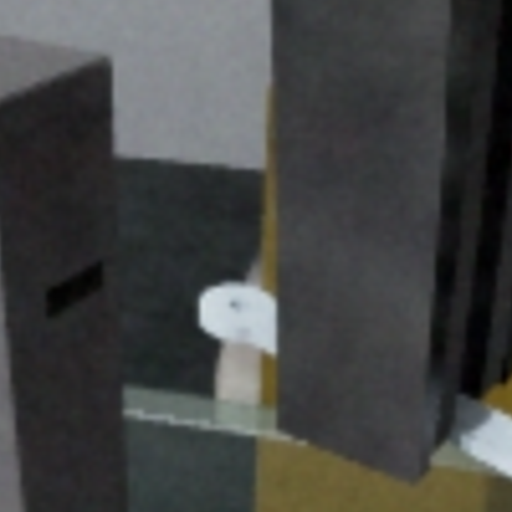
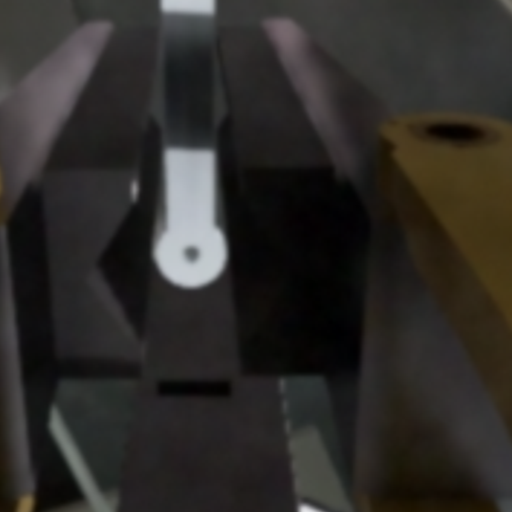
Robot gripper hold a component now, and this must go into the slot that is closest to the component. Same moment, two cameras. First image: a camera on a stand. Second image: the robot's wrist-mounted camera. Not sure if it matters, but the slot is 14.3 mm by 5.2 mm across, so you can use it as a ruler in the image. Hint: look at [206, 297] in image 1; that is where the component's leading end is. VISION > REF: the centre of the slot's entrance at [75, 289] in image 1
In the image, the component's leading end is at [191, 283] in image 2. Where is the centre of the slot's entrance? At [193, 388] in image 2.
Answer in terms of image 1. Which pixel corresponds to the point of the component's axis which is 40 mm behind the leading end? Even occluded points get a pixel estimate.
[440, 410]
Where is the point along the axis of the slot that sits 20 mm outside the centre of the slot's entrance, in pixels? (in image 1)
[173, 322]
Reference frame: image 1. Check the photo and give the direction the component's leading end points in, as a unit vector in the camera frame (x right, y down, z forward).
[-0.79, -0.45, 0.43]
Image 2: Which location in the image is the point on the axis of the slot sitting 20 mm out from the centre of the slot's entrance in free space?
[193, 296]
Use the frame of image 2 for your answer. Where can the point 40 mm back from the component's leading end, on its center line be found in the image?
[188, 50]
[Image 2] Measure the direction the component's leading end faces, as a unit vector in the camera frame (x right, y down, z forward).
[0.02, 0.97, 0.24]
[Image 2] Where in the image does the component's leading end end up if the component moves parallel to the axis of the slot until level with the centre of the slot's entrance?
[192, 408]
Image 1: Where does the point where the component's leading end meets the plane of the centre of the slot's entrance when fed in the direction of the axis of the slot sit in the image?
[74, 254]
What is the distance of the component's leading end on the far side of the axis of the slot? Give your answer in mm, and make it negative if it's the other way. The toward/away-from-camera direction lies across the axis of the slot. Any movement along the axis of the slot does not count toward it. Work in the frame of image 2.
-6.3
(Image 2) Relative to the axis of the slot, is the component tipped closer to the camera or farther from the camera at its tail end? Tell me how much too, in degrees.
farther, 8 degrees
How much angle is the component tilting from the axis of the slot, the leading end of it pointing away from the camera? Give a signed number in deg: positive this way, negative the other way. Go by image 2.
-8
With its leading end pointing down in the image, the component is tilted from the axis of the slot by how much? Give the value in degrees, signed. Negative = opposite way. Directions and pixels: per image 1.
-6
